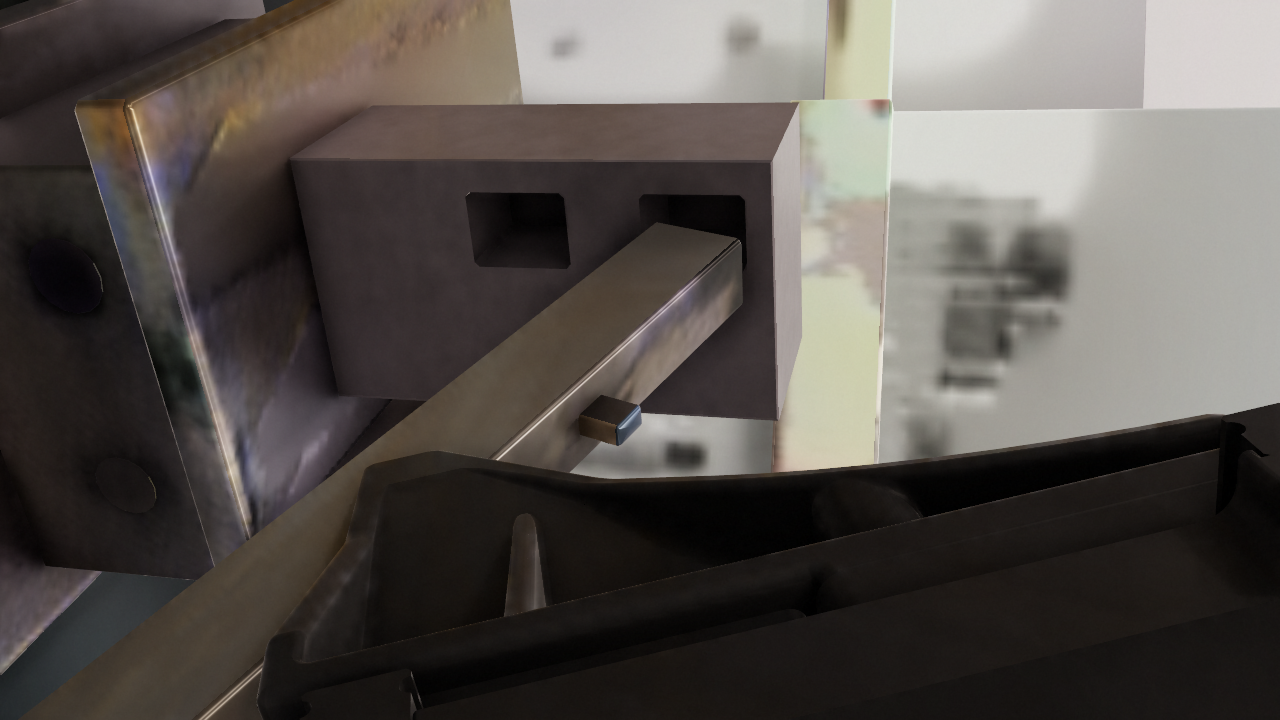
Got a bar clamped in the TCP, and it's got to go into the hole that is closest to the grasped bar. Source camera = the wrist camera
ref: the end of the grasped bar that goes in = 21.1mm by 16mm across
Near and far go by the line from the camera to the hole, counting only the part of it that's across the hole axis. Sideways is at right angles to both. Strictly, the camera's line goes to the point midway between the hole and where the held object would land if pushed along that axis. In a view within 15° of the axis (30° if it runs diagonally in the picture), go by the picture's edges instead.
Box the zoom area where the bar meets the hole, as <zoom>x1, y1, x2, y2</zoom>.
<zoom>460, 130, 810, 480</zoom>
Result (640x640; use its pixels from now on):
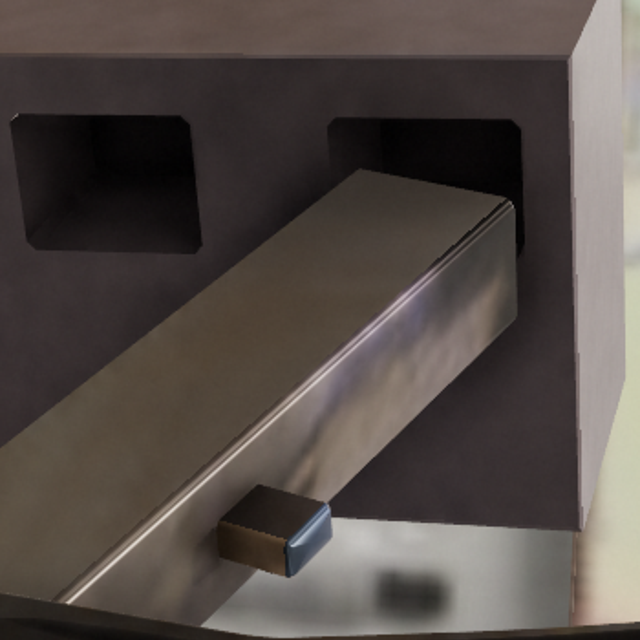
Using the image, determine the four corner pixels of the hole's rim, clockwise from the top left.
[326, 117], [520, 119], [525, 263], [336, 258]
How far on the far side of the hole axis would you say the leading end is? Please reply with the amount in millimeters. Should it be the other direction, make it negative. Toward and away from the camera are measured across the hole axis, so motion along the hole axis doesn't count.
+3.5
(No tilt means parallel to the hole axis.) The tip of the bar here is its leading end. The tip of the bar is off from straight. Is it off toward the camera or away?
toward
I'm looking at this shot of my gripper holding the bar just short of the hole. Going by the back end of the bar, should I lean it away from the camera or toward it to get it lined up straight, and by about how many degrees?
Toward the camera, 12°
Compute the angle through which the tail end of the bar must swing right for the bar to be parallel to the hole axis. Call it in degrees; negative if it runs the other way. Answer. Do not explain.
+13
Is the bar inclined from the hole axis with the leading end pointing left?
No
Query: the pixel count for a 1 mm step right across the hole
8.6
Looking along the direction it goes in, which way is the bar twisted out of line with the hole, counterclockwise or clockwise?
It's twisted 2° clockwise out of line.
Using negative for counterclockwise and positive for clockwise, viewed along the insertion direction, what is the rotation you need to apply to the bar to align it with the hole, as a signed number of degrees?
-2°
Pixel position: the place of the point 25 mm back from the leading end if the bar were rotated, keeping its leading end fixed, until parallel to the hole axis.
[392, 332]
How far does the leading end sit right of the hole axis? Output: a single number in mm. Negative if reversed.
+4.0
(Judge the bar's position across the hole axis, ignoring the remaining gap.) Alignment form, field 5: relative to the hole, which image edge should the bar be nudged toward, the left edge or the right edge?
Left edge
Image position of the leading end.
[438, 242]
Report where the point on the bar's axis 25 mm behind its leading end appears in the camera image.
[328, 338]
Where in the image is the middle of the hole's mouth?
[426, 190]
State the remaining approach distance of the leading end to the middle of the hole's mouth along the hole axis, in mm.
3.5 mm
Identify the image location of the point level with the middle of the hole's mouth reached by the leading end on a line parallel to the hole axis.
[444, 230]
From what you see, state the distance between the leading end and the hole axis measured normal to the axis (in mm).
5.3
